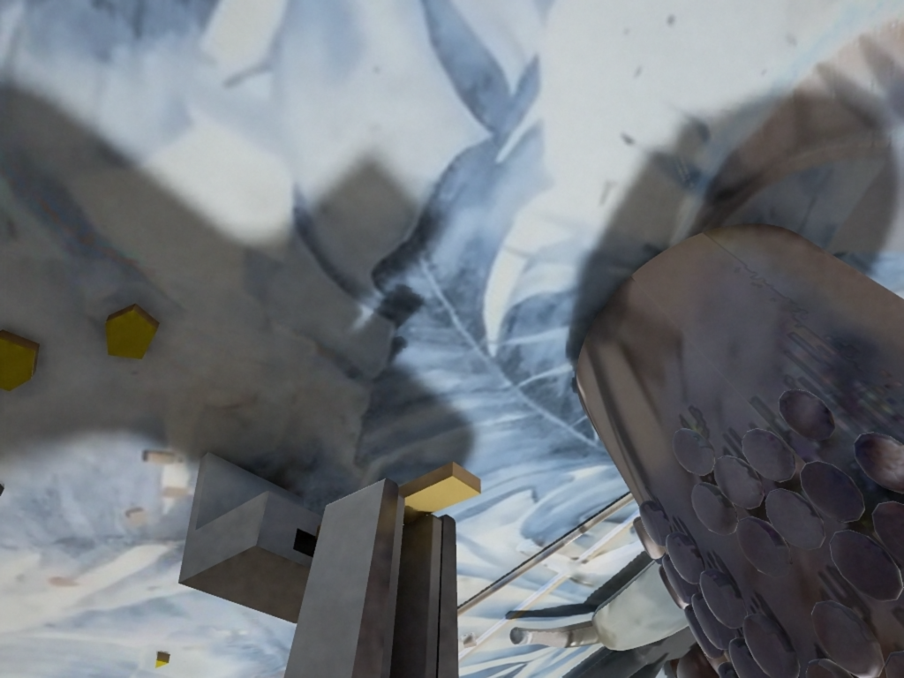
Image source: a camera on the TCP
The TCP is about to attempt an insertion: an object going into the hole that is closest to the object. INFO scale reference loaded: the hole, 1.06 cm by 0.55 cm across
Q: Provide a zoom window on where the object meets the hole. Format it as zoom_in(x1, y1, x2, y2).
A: zoom_in(270, 480, 370, 580)
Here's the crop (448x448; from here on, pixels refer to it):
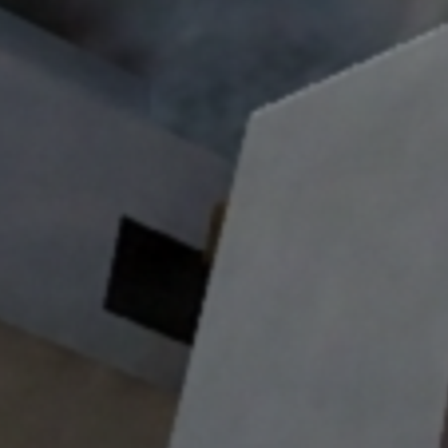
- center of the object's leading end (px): [257, 261]
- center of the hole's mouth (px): [187, 294]
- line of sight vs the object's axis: 43°
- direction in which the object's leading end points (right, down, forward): [-0.76, 0.44, 0.48]
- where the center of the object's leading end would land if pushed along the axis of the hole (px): [226, 275]
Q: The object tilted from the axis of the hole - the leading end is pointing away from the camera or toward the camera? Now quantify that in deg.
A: away, 1°
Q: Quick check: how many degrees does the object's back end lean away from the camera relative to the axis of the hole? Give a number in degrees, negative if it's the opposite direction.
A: -1
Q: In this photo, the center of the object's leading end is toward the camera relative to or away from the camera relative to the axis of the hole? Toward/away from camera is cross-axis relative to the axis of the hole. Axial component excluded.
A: away
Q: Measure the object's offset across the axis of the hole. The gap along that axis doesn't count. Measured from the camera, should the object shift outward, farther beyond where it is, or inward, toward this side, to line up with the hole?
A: Inward
